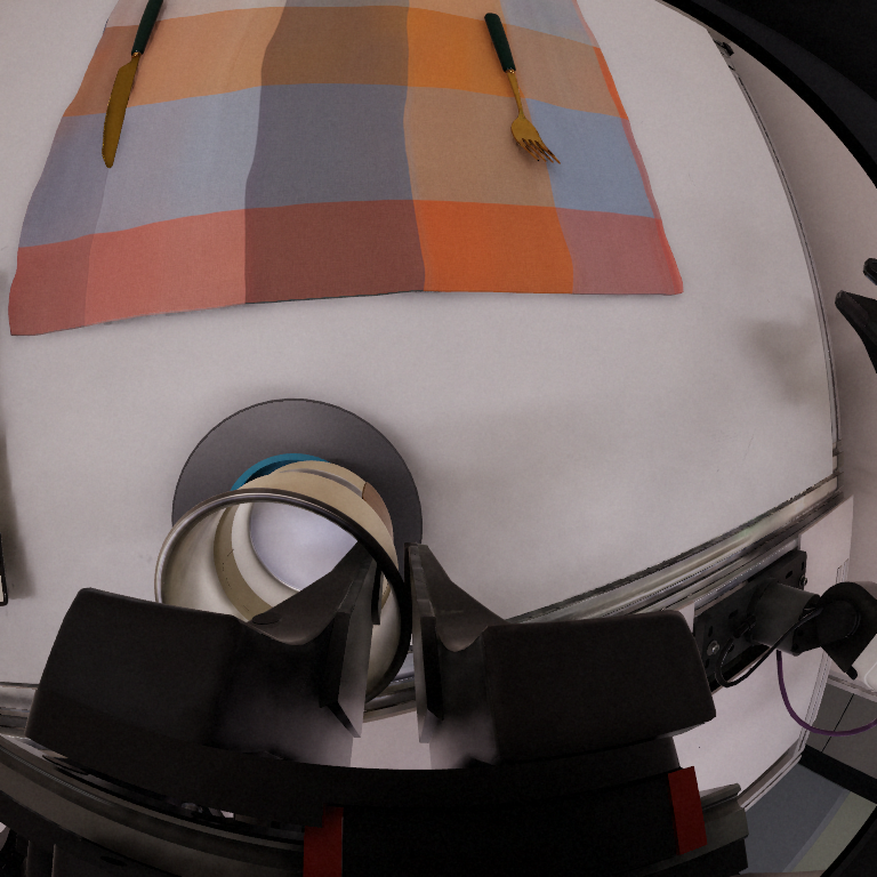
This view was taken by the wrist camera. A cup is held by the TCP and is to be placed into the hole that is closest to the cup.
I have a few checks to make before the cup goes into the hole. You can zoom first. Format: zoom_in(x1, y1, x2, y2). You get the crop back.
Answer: zoom_in(190, 380, 510, 700)
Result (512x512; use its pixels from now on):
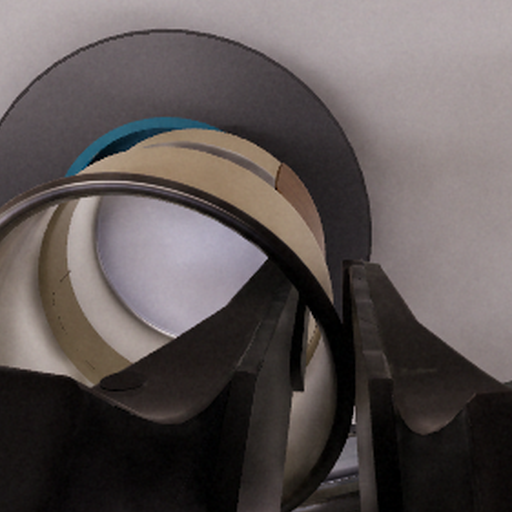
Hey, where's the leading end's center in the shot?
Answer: [203, 242]
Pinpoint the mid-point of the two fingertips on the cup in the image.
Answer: [325, 252]
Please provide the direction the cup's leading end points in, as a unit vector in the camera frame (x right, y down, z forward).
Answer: [-0.11, -0.12, 0.99]
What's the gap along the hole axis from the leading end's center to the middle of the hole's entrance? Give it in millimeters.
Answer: Can't tell exactly when looking along the axis: about 0 to 20 mm. A look from the side would settle it.
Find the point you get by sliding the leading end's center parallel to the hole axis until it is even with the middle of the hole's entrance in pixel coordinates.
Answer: [202, 232]
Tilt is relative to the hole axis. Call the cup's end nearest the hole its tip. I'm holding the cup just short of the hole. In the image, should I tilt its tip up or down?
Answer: Down
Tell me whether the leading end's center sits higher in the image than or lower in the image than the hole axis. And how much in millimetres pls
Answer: higher, 2.2 mm
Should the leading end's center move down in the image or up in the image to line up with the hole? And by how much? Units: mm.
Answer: down, 2.2 mm
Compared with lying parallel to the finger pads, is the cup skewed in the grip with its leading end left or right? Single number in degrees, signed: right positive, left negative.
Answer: -3
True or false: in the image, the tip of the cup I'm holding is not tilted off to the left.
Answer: True
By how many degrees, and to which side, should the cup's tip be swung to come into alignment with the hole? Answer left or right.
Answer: 10 degrees, left
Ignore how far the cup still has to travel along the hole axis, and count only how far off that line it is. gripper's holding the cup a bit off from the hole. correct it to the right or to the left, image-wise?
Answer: to the left
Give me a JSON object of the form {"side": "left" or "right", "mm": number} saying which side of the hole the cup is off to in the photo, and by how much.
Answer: {"side": "right", "mm": 10.3}
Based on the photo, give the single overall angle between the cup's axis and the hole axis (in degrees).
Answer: 12°
